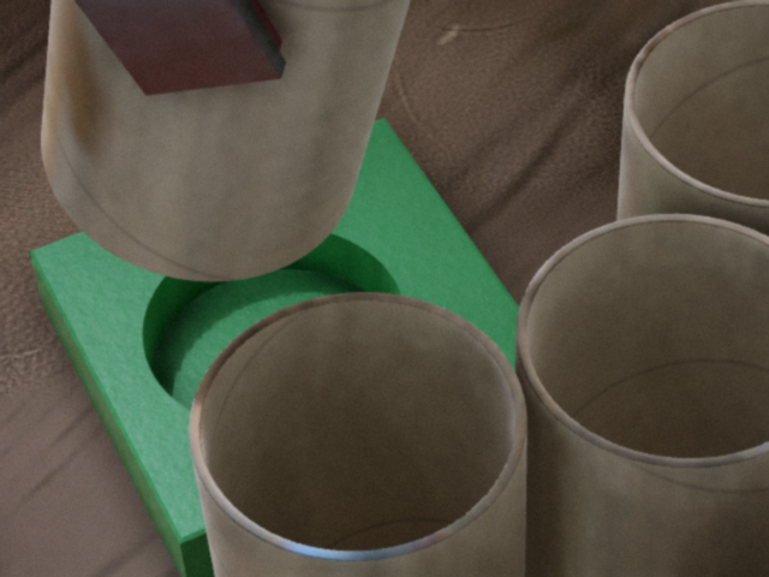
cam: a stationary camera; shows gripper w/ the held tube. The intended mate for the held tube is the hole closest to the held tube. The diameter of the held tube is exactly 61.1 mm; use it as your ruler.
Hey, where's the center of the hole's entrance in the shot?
[274, 323]
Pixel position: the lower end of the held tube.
[201, 147]
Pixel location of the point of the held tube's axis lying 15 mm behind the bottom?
[210, 100]
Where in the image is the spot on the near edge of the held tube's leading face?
[213, 281]
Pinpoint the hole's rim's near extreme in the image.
[289, 427]
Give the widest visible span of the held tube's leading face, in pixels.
318 px
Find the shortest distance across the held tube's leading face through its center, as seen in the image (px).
255 px
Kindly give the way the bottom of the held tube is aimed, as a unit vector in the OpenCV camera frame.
[-0.18, 0.53, 0.83]
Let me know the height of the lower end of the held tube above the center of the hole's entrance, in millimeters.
92 mm
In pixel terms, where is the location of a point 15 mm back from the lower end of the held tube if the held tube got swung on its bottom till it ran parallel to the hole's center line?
[192, 91]
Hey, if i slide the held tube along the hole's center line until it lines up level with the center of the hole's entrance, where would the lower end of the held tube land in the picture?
[244, 432]
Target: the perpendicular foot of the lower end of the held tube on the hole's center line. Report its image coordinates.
[237, 34]
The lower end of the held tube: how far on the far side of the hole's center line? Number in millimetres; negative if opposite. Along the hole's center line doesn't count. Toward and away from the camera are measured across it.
-31
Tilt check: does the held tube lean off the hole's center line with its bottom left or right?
Left
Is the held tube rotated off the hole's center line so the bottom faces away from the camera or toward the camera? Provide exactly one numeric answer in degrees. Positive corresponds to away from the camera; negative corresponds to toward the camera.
10.1
